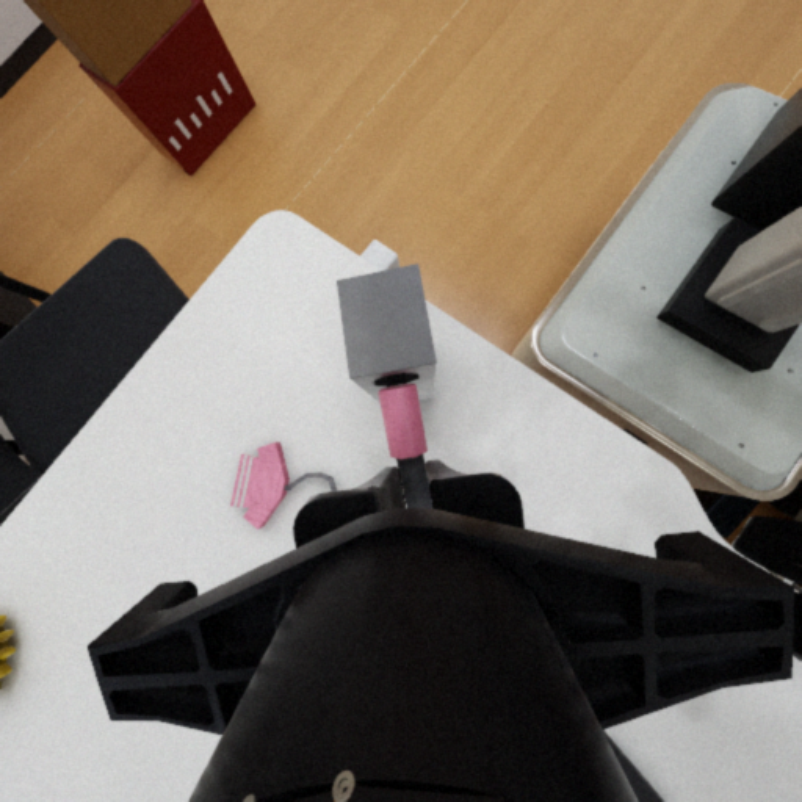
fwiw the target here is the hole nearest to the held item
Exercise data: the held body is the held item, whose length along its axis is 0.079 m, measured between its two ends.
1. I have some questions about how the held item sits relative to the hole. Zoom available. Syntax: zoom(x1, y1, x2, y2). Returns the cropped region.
zoom(260, 340, 490, 570)
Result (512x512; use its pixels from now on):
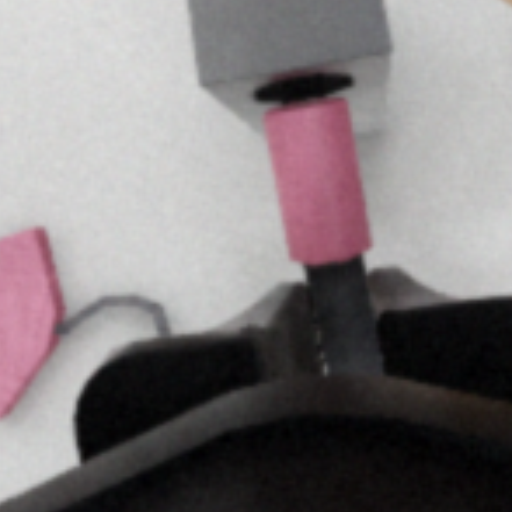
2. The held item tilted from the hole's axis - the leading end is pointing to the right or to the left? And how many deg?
left, 1 deg
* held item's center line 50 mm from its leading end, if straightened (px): [341, 331]
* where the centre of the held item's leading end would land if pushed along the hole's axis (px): [301, 84]
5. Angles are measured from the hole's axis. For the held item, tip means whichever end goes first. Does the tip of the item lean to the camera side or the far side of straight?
It leans to the camera side, by 16°.
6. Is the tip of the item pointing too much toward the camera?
Yes
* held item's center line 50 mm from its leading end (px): [343, 313]
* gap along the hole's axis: 4.5 mm
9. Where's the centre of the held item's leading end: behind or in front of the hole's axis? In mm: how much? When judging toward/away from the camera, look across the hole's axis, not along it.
Unclear from this view: somewhere between 16.0 mm in front and 1.0 mm in front. I'd look again from closer, or from another side.
